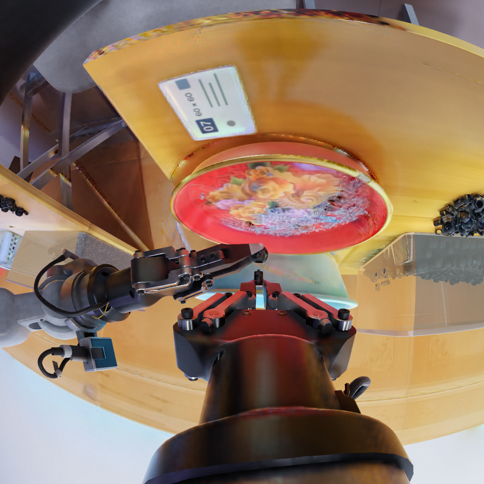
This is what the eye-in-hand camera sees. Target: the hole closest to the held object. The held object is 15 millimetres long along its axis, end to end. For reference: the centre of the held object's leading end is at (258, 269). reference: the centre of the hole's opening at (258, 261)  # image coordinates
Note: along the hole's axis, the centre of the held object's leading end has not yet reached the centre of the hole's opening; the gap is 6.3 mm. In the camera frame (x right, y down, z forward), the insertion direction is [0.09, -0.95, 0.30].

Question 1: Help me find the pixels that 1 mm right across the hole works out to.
1.1
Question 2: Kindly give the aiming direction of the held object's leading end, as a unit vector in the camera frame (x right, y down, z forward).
[0.02, -0.95, 0.31]
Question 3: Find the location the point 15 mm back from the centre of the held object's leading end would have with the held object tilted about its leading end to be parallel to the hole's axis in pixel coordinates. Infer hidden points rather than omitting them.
(257, 285)
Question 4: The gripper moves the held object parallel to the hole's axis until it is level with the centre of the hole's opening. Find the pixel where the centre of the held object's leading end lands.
(259, 263)
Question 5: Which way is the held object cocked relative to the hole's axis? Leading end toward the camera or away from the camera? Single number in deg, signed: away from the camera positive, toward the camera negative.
0
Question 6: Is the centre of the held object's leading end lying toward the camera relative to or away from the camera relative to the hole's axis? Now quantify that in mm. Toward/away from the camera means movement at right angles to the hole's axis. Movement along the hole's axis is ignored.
Hard to tell from this view: somewhere between 10.0 mm toward and 7.0 mm away. A closer look or another angle would help.
